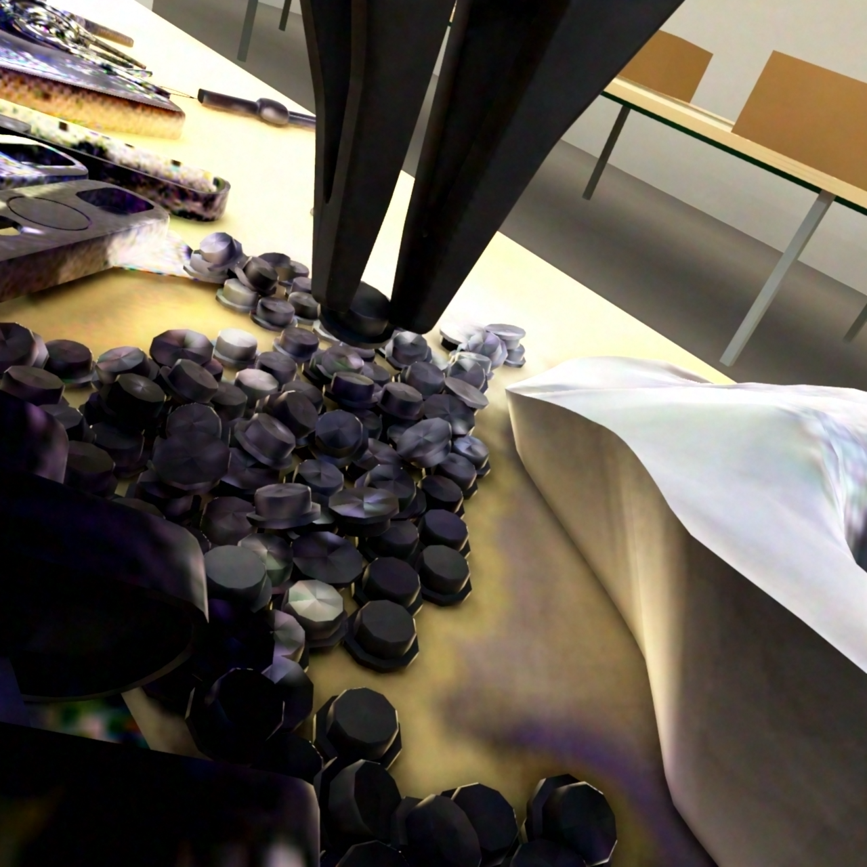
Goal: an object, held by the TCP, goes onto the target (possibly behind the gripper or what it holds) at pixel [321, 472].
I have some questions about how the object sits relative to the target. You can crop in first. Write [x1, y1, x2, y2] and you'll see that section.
[100, 210, 510, 620]
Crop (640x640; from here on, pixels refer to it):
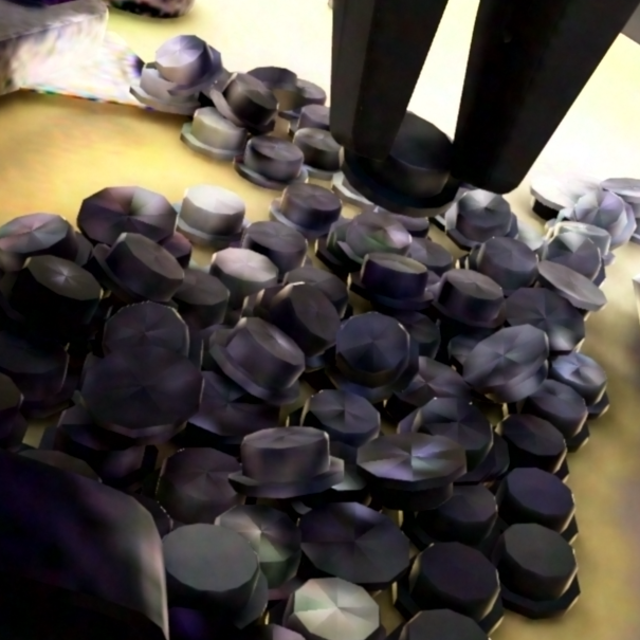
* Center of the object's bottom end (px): (397, 175)
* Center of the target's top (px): (344, 409)
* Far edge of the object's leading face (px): (409, 143)
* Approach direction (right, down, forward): [-0.33, 0.81, 0.48]
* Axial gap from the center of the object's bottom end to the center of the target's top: 35 mm
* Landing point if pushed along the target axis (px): (315, 431)

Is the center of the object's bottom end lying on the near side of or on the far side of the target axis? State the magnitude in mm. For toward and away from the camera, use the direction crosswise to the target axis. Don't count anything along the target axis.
Near side, 6 mm

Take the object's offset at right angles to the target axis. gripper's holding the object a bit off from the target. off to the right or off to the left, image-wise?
to the left

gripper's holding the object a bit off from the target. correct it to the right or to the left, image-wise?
to the right

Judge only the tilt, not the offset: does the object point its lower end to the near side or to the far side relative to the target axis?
Far side
